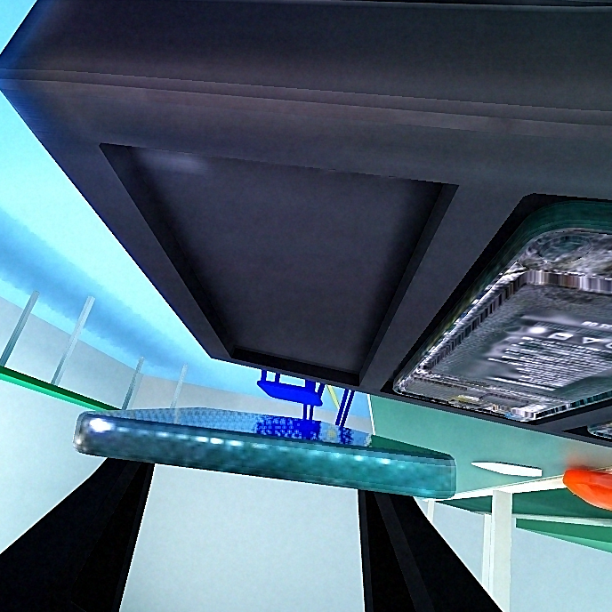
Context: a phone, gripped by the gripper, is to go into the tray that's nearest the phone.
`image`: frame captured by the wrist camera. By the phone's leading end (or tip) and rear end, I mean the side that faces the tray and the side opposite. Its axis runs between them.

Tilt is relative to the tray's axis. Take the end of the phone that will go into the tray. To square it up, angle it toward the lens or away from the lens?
Away from the lens
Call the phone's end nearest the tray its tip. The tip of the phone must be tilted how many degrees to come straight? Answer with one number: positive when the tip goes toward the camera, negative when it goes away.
-9°
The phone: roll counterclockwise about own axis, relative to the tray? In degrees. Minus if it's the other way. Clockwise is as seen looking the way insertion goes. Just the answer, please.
-9
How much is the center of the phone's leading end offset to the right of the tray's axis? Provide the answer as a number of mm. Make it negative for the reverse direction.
0.1
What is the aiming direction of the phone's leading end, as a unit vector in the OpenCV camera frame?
[0.11, -0.98, 0.18]
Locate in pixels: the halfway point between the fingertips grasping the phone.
(258, 430)
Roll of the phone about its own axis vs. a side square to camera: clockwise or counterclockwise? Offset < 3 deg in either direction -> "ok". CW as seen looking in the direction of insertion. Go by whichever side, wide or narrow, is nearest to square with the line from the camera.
ok
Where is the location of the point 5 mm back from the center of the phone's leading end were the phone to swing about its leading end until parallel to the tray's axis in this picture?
(256, 431)
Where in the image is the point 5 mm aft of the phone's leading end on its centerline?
(258, 431)
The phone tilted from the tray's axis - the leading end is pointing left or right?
left
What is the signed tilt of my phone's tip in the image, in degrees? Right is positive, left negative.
-8°
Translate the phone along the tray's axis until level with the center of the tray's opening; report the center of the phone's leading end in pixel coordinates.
(285, 312)
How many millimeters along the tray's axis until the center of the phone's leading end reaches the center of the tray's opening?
46.8 mm
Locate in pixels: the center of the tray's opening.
(284, 316)
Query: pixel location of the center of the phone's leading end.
(260, 418)
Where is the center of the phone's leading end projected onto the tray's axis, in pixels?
(259, 419)
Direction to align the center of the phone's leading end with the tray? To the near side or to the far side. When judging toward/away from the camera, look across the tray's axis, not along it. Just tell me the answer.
far side
